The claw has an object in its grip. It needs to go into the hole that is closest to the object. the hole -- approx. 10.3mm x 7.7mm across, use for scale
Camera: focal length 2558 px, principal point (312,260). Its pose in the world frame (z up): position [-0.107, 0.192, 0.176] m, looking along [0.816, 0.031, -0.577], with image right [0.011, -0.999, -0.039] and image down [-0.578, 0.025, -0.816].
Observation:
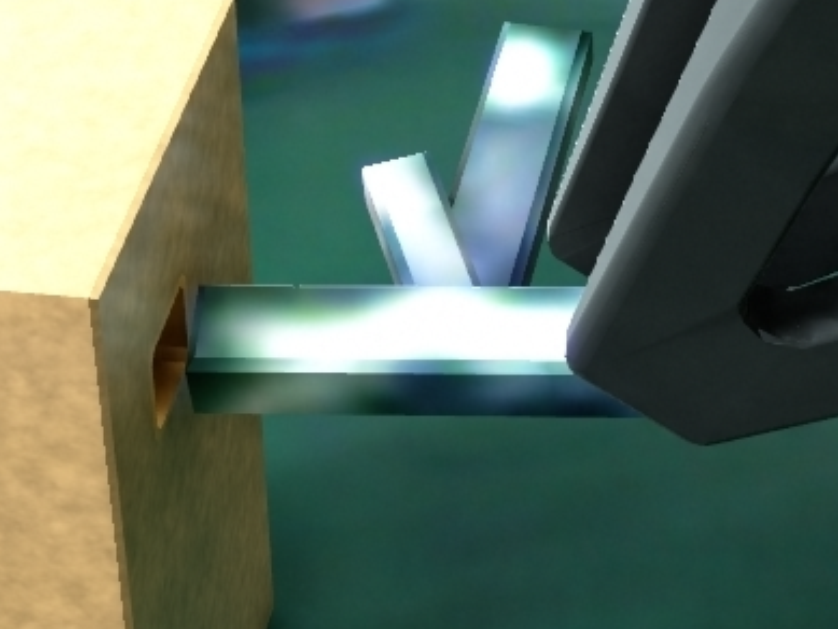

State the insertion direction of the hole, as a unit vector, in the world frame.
[0.18, 0.98, 0.00]

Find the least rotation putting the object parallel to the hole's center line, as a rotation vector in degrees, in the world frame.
[1, 0, -2]

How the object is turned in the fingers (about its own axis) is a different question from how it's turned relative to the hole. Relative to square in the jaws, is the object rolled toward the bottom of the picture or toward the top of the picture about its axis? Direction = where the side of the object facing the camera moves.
Down

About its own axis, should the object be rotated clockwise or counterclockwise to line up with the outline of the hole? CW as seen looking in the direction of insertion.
Clockwise

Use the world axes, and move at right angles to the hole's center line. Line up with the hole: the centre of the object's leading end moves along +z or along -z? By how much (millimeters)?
+z, 2.4 mm

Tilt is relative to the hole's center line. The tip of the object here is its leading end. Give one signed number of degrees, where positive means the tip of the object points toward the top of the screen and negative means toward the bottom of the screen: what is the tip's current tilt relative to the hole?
-2

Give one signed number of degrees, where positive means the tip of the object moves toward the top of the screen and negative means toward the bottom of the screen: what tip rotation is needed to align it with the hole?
2

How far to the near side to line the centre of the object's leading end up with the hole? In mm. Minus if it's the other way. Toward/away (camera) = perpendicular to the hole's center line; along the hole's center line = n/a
5.0

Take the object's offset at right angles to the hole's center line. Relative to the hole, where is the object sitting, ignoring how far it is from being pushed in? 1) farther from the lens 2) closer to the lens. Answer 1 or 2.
1
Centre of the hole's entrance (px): (170,357)
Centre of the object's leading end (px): (193,348)
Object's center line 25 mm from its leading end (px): (500,363)
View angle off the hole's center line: 77°
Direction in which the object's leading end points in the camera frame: [-0.98, -0.04, 0.17]

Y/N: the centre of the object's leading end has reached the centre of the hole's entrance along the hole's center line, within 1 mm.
Yes
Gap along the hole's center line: 0.7 mm
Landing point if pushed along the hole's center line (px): (185,347)
